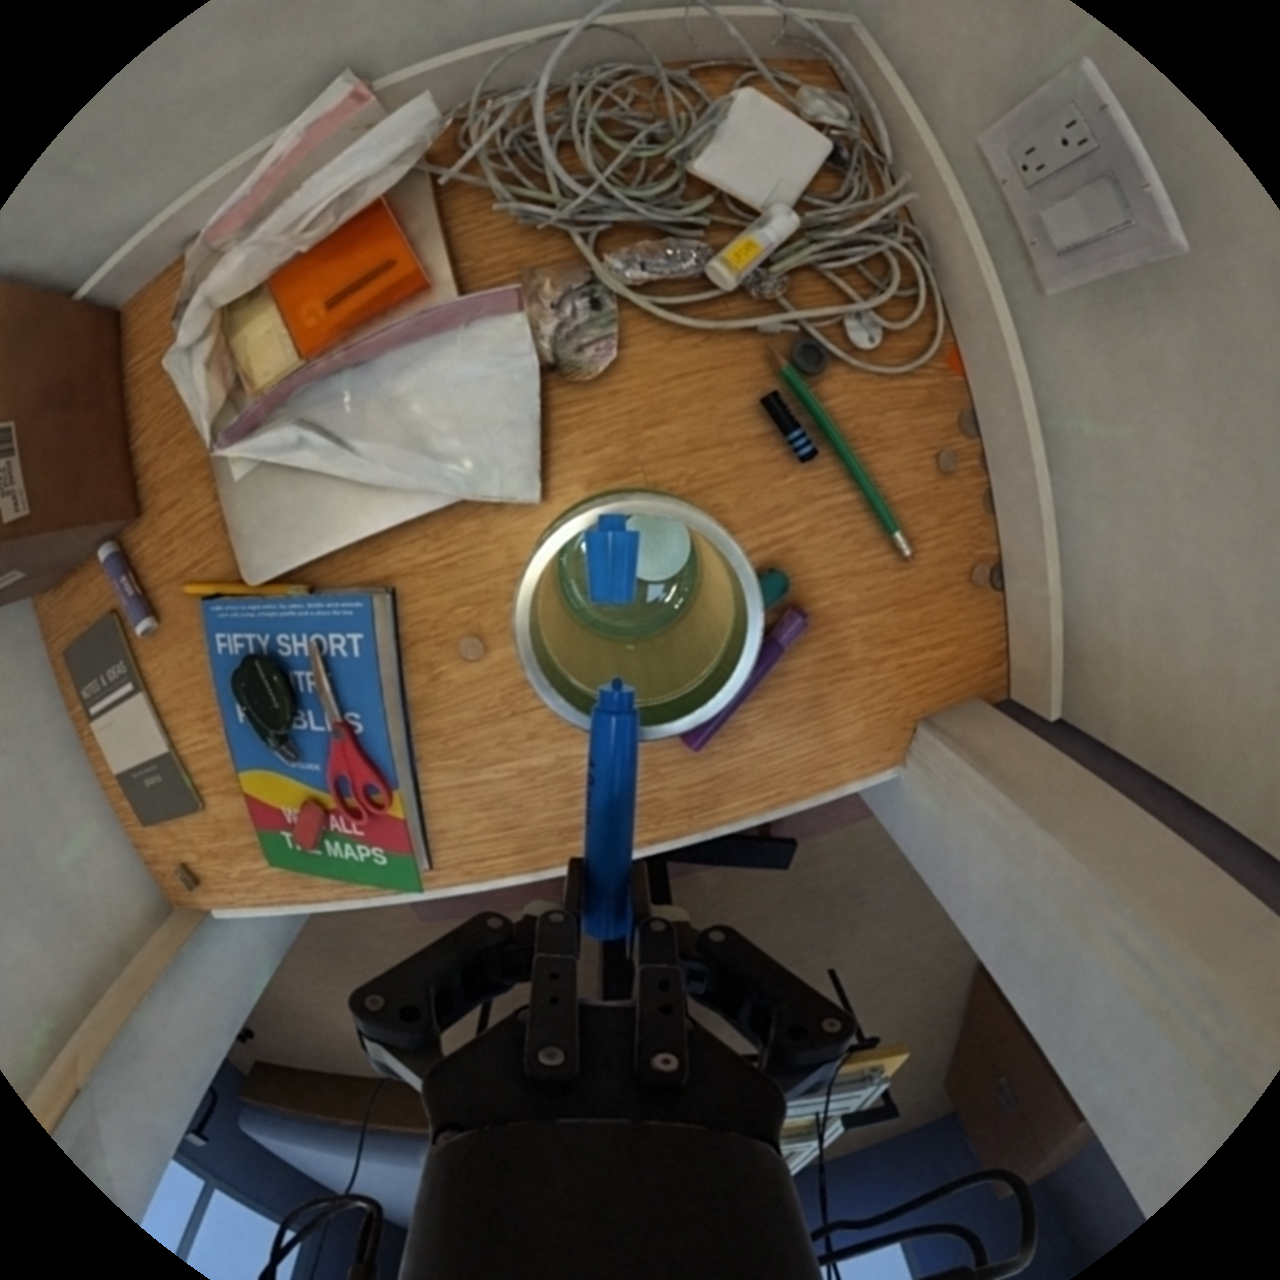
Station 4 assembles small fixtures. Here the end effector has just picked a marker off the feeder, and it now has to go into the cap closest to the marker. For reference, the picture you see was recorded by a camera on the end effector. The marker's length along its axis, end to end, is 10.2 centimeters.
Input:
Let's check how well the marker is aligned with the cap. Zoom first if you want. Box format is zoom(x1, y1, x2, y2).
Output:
zoom(450, 580, 710, 840)
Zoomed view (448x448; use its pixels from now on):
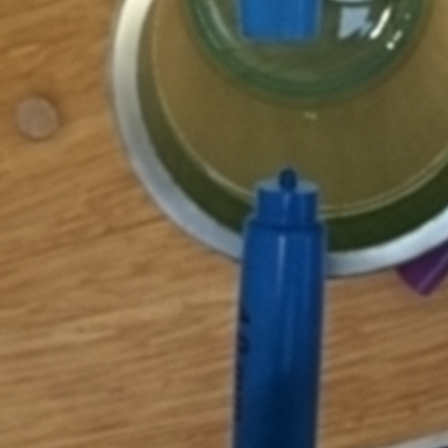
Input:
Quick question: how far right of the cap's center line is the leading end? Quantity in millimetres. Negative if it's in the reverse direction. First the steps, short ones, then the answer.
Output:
Leading end at (288, 167), cap at (279, 35)
Gap along the axis ≈ 26.0 mm
Pushed straight in, it lands at (288, 33)
Its miss has a component of 9.1 px right
Scale that way ≈ 5.38 px/mm
Offset = 9.1 / 5.38 = 1.7 mm
Final answer: 1.7
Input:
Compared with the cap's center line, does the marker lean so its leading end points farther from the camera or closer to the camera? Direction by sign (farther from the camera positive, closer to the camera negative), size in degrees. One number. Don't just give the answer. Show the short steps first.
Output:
Leading end at (288, 167)
50 mm back along its center line: (276, 402)
If it were straight, that would be at (290, 394)
The difference has a component of 8.0 px closer to the camera
At about 2.33 px/mm, that's 8.0 / 2.33 = 3.4 mm
Its rear end leans asin(3.4 / 50) = 4° that way, so its leading end points farther from the camera
Final answer: 4
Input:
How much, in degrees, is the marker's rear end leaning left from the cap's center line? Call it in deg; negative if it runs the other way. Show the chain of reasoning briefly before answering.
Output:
Leading end at (288, 167)
50 mm back along its center line: (276, 402)
If it were straight, that would be at (290, 394)
The difference has a component of 14.7 px left
At about 4.79 px/mm, that's 14.7 / 4.79 = 3.1 mm
Its rear end leans asin(3.1 / 50) = 4° that way, so its leading end points right
Final answer: 4
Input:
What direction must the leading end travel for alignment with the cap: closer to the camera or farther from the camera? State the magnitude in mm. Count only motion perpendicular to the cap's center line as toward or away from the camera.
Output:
Unclear from this view: somewhere between 13.0 mm closer and 1.0 mm closer. I'd look again from closer, or from another side.
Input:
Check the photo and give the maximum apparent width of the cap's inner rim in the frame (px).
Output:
69
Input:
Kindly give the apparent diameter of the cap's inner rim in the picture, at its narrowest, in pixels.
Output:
9
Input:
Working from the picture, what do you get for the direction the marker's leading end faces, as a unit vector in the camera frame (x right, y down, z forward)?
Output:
[0.06, -0.99, -0.12]
